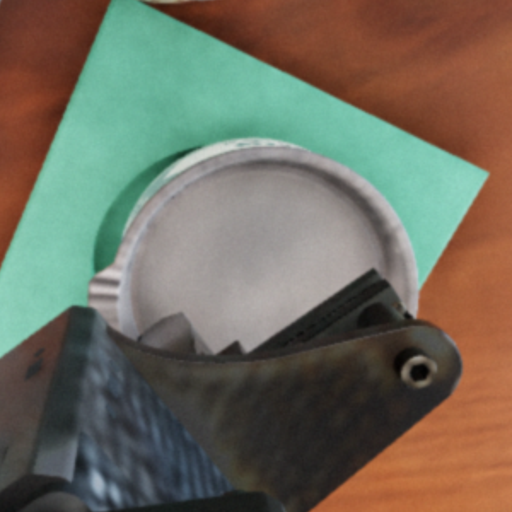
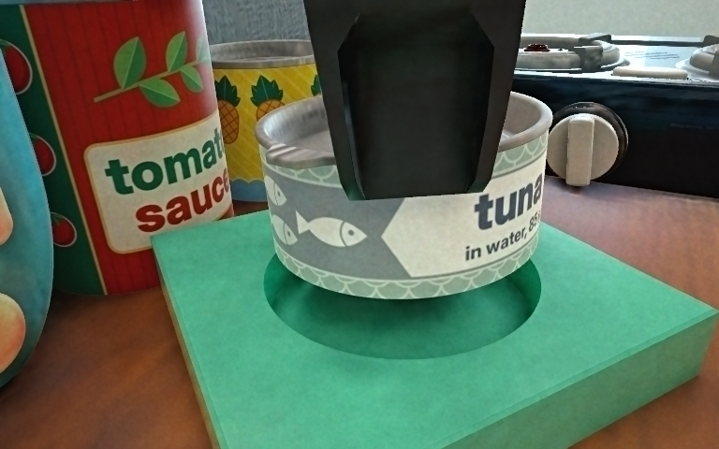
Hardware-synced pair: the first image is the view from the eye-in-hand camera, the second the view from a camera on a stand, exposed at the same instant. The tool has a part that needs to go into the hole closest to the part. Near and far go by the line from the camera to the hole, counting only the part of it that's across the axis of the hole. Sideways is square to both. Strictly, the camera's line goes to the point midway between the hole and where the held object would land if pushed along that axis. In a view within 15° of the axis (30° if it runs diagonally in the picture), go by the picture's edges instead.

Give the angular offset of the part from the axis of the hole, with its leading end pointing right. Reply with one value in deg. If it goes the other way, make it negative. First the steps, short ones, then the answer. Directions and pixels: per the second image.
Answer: Leading end at (403, 228)
10 mm back along its center line: (401, 192)
If it were straight, that would be at (403, 192)
The difference has a component of 1.7 px left
At about 4.06 px/mm, that's 1.7 / 4.06 = 0.4 mm
Its rear end leans asin(0.4 / 10) = 2° that way, so its leading end points right
Final answer: 2
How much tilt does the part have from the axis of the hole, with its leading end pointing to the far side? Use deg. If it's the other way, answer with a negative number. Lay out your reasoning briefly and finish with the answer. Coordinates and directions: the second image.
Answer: If it were straight, the part would be seen about 63° from end-on
It's seen about 64° from end-on
Its rear end leans 64 - 63 = 1° to the far side, so its leading end points to the near side
Final answer: -1
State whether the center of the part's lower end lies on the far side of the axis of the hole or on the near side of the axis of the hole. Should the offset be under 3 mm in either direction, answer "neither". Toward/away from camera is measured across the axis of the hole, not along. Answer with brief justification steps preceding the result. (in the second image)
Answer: The second image: leading end at (403, 228), hole at (399, 268)
The first image: leading end at (247, 269), hole at (218, 274)
Let g be the gap along the axis, d the offset away from the second image's camera, and s the offset to the right in the second image
s ≈ 0.7 mm
In the second image it looks 10.2 mm out along the axis: 0.86 g + 0.52 d = 10.2
In the first image it looks 7.2 mm across the axis (right is positive): 0.97 d + 0.26 s = 7.2
Solving: g = 7.5 mm, d = 7.2 mm
Final answer: Far side
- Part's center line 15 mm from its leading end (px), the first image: (254, 285)
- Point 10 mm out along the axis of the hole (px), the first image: (222, 285)
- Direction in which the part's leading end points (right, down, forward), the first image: [0.01, -0.28, 0.96]
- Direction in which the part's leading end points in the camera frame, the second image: [0.07, 0.90, 0.43]
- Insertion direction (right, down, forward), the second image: [0.02, 0.90, 0.44]
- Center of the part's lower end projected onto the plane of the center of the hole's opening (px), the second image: (402, 253)
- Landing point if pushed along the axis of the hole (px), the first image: (243, 261)
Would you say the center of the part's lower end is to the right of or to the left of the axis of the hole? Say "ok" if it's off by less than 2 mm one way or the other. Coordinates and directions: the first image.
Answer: Right
